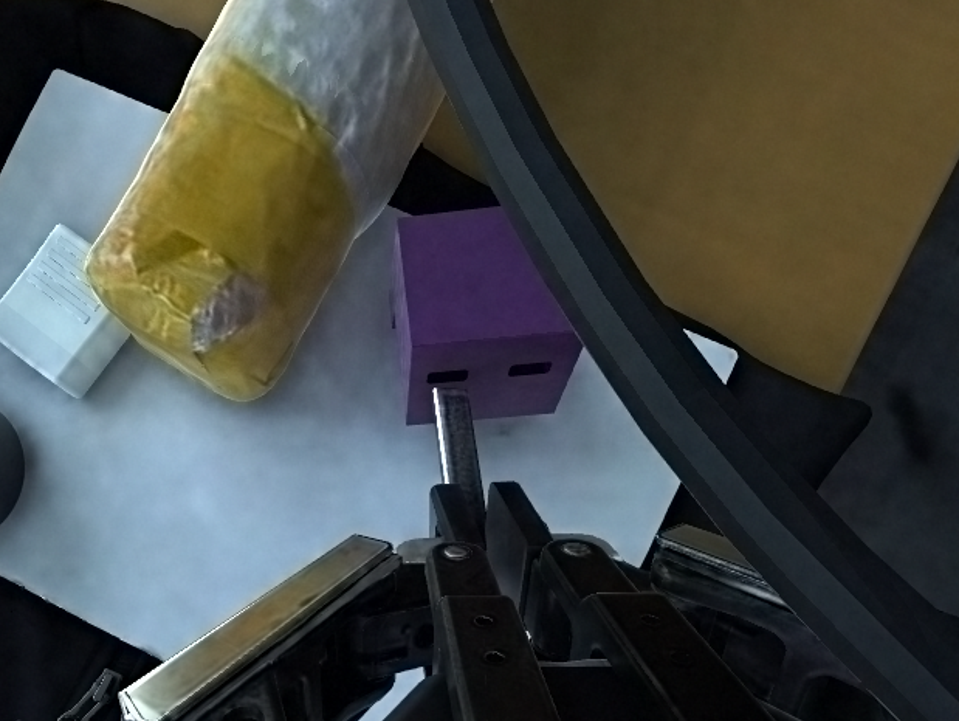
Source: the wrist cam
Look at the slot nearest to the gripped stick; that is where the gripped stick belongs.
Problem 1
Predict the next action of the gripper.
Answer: Roll the gripped stick 13 degrees counterclockwise, as seen from its back end. Then slide it straight in.

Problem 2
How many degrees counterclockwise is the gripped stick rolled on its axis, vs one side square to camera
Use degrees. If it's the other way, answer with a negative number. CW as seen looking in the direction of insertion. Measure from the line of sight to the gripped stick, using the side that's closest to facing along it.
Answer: -23

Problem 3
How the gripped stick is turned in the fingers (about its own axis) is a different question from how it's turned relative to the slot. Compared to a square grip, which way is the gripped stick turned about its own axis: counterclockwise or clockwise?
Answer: Clockwise

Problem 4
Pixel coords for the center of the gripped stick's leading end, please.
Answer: x=448, y=390

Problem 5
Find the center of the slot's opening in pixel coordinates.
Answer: x=447, y=376

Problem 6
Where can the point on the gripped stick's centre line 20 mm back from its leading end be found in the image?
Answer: x=457, y=448

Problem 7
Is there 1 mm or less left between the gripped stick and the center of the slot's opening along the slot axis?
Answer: No

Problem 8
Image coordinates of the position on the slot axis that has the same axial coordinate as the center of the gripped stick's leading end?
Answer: x=449, y=390

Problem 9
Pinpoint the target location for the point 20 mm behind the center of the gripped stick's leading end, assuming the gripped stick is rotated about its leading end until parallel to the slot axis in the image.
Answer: x=457, y=449

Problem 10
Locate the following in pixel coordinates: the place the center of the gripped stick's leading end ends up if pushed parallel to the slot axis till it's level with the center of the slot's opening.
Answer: x=447, y=376
